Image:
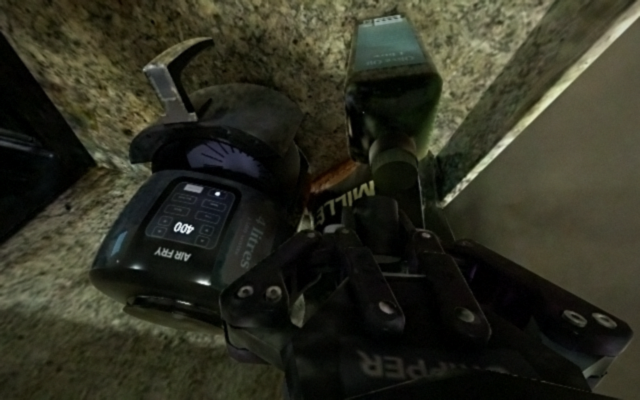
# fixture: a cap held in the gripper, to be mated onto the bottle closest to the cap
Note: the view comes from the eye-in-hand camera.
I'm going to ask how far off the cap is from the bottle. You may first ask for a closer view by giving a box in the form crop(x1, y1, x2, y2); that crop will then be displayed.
crop(310, 120, 480, 290)
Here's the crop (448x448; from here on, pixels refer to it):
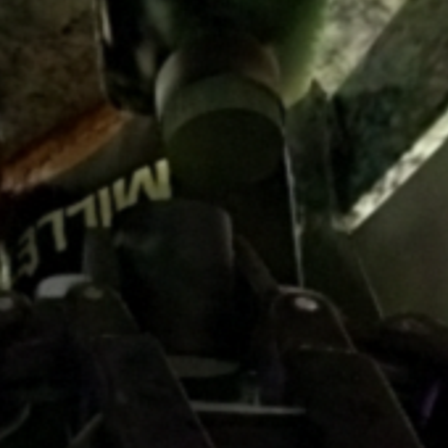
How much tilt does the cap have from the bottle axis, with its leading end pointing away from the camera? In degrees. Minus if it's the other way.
-18
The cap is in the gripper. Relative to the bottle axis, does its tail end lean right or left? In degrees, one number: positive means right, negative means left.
-1
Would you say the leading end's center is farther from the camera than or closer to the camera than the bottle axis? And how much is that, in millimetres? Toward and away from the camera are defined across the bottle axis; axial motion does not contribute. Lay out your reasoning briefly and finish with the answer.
Leading end at x=168, y=223, bottle at x=223, y=152
Gap along the axis ≈ 5.5 mm
Pushed straight on, it lands at x=168, y=207
Its miss has a component of 50.5 px farther from the camera
Scale that way ≈ 2.73 px/mm
Offset = 50.5 / 2.73 = 18.5 mm
Answer: farther, 18.5 mm
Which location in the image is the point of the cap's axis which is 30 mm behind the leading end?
x=172, y=336
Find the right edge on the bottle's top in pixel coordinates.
x=285, y=147
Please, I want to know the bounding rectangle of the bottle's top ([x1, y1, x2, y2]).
[166, 107, 284, 191]
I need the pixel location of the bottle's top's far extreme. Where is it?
x=224, y=192
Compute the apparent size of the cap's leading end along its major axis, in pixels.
120 px
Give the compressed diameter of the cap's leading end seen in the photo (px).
45 px
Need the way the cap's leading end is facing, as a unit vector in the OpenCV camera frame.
[0.06, -0.91, 0.40]
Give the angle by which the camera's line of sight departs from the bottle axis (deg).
43°
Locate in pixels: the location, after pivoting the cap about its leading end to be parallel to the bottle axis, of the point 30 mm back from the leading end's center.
x=170, y=321
